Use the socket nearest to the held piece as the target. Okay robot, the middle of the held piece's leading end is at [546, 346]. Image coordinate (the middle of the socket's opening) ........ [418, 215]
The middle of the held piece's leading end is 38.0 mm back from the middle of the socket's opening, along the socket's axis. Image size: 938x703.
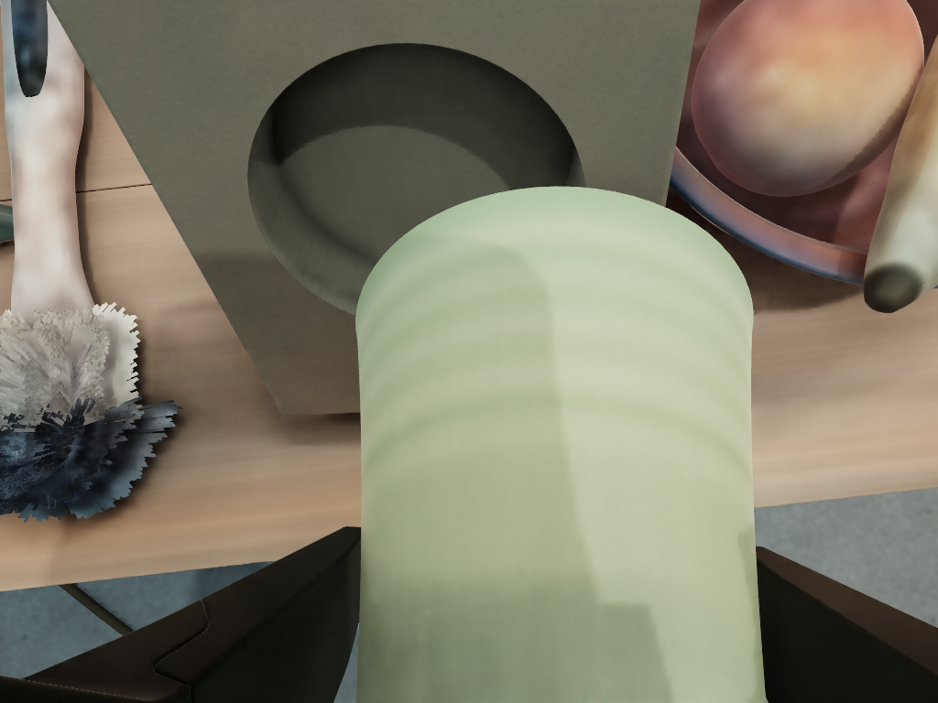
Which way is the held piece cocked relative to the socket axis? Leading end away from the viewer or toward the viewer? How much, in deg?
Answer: 1° toward
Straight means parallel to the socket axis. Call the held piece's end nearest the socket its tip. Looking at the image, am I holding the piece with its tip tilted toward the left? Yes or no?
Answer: No
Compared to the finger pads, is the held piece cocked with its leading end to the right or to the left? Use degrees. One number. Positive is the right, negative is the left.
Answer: 1
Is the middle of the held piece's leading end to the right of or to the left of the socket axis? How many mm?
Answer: 28.8 mm right
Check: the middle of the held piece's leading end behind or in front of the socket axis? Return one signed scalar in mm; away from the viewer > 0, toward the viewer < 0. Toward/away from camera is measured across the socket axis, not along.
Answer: 6.0
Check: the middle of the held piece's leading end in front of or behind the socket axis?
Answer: Behind
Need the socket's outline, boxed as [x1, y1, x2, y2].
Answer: [248, 44, 585, 328]
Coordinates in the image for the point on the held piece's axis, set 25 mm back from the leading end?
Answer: [548, 449]
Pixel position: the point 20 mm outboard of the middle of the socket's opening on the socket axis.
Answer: [413, 269]
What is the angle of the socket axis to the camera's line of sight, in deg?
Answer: 36
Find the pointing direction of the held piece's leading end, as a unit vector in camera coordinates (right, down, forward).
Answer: [0.07, -0.76, 0.65]
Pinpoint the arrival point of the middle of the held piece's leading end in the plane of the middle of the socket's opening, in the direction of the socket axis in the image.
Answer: [534, 234]
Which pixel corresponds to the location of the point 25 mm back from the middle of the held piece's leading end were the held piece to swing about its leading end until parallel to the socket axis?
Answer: [557, 448]
